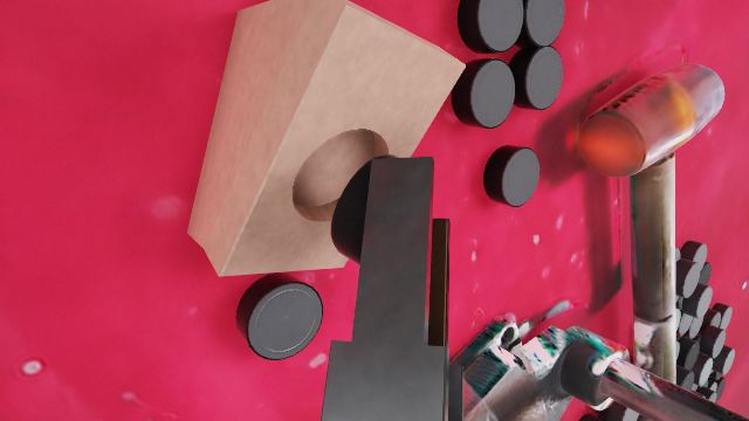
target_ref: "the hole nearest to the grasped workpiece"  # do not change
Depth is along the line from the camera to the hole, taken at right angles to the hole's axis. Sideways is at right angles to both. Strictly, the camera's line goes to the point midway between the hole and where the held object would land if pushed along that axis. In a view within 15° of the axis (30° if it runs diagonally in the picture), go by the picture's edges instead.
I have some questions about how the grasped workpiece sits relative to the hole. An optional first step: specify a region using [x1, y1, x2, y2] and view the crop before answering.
[240, 70, 460, 290]
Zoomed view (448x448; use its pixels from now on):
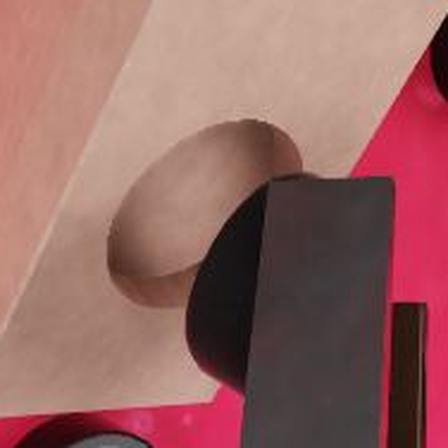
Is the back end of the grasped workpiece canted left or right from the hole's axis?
Right
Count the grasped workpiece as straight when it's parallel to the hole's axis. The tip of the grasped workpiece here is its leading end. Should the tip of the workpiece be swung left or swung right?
It should be swung right.
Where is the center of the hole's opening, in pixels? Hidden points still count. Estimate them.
[209, 219]
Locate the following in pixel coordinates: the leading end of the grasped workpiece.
[256, 271]
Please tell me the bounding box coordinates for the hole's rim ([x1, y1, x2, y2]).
[106, 119, 303, 308]
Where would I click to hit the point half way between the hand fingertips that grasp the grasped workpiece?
[358, 260]
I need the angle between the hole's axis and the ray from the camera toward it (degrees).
51 deg
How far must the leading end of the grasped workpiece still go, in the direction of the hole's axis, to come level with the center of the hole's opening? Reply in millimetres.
13.8 mm
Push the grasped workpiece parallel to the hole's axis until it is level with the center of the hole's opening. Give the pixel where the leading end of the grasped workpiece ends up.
[209, 219]
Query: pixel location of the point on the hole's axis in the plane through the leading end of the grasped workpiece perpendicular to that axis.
[256, 271]
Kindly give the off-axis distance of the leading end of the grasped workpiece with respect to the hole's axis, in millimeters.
0.2 mm
